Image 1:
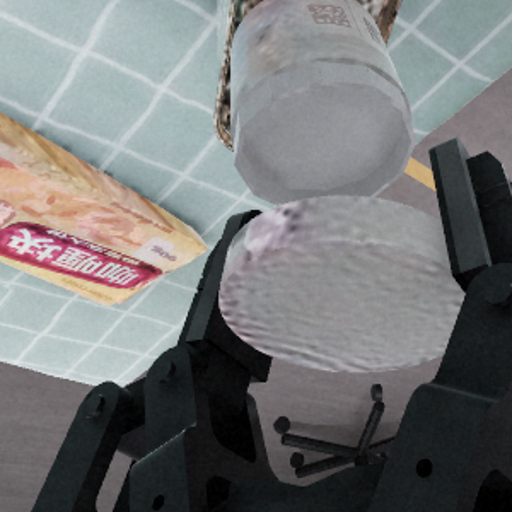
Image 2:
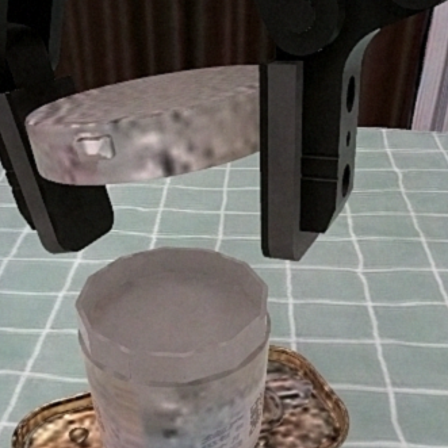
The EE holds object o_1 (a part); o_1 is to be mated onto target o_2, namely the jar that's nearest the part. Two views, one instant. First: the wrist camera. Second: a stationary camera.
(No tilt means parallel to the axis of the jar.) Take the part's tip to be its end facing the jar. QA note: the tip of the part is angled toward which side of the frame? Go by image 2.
Right
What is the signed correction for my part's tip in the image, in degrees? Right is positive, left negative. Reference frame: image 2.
-7°
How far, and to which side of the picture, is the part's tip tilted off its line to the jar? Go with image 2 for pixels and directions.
7° to the right
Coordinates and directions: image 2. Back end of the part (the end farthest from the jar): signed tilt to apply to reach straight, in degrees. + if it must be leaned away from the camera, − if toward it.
-9°
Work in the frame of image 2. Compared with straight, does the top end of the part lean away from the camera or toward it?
away
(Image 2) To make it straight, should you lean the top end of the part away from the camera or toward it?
toward
